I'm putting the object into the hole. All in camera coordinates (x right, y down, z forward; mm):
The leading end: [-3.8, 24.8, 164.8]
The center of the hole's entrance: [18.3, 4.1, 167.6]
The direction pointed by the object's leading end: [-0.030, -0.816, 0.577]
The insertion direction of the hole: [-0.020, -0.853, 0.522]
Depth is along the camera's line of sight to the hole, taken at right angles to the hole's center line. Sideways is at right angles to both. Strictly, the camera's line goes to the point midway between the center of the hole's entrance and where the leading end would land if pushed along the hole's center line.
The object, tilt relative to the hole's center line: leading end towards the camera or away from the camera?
Away
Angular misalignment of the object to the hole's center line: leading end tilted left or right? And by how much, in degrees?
Left, 1°
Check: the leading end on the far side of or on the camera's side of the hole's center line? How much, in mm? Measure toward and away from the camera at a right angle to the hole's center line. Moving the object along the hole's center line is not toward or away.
Far side, 7 mm
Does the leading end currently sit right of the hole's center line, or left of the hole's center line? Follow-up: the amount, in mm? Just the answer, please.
Left, 23 mm
